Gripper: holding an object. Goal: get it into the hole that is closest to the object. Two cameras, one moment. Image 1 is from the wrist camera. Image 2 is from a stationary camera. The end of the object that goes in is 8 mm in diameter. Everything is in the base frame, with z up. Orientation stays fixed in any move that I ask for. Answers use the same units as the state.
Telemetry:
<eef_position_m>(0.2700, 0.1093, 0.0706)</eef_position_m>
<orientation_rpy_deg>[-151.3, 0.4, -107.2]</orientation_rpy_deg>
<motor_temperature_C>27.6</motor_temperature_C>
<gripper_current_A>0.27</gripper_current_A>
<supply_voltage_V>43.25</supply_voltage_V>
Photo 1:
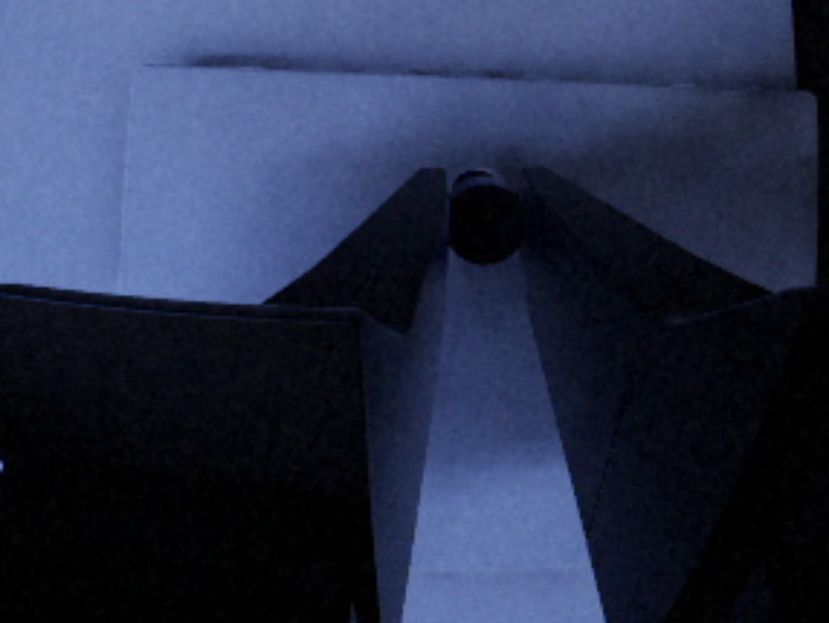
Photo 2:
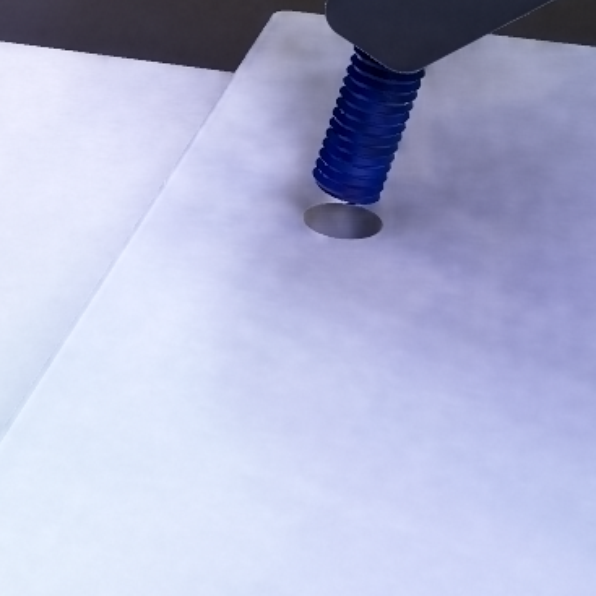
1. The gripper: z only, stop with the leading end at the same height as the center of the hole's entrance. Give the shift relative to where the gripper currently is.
(0.0000, 0.0000, -0.0057)

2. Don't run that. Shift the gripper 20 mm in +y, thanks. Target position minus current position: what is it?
(0.0000, 0.0200, 0.0000)
